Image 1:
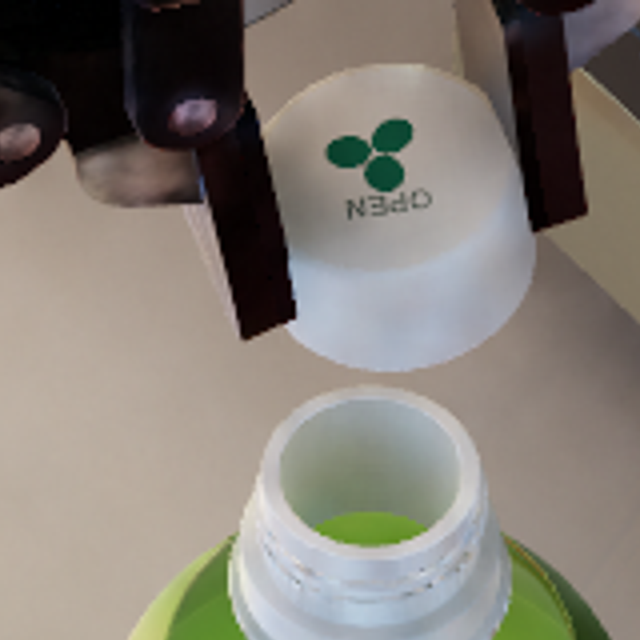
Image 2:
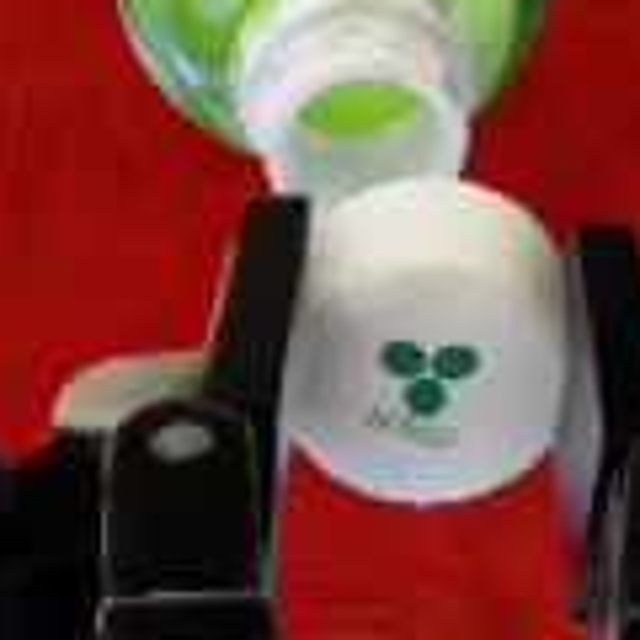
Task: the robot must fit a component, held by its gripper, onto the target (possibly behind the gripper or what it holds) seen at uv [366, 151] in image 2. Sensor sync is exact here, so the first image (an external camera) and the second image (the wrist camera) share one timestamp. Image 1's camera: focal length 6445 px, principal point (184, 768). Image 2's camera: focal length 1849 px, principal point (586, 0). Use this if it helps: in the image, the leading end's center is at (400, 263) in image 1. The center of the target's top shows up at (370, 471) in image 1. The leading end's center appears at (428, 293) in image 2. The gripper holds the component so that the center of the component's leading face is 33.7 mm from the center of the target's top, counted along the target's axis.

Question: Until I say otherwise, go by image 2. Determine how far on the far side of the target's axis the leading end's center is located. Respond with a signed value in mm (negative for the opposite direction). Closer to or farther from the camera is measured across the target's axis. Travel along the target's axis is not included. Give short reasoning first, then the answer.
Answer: Image 2: leading end at (428, 293), target at (366, 151)
Image 1: leading end at (400, 263), target at (370, 471)
Let g be the gap along the axis, d the offset away from image 2's camera, and s the offset to the right in image 2
s ≈ 4.4 mm
In image 2 it looks 16.2 mm out along the axis: 0.51 g + 0.86 d - 0.02 s = 16.2
In image 1 it looks 22.6 mm out along the axis: 0.59 g - 0.67 d + 0.44 s = 22.6
Solving: g = 33.8 mm, d = -1.1 mm
Final answer: -1.1
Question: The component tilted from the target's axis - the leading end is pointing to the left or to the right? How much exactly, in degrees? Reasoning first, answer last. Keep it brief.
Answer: Leading end at (428, 293)
10 mm back along its center line: (427, 347)
If it were straight, that would be at (439, 348)
The difference has a component of 11.3 px to the left
At about 9.72 px/mm, that's 11.3 / 9.72 = 1.2 mm
Its back end leans asin(1.2 / 10) = 7° that way, so its leading end points to the right
Final answer: right, 7°
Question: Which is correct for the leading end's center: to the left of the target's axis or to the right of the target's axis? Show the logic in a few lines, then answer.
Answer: Leading end at (428, 293), target at (366, 151)
Gap along the axis ≈ 33.7 mm
Pushed straight on, it lands at (399, 138)
Its miss has a component of 35.2 px to the right
Scale that way ≈ 8.09 px/mm
Offset = 35.2 / 8.09 = 4.4 mm
Final answer: right
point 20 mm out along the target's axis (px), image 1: (371, 363)
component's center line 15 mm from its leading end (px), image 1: (385, 181)
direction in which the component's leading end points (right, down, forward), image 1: [0.14, 0.52, 0.84]
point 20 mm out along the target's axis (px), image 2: (379, 239)
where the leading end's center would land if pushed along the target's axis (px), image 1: (397, 448)
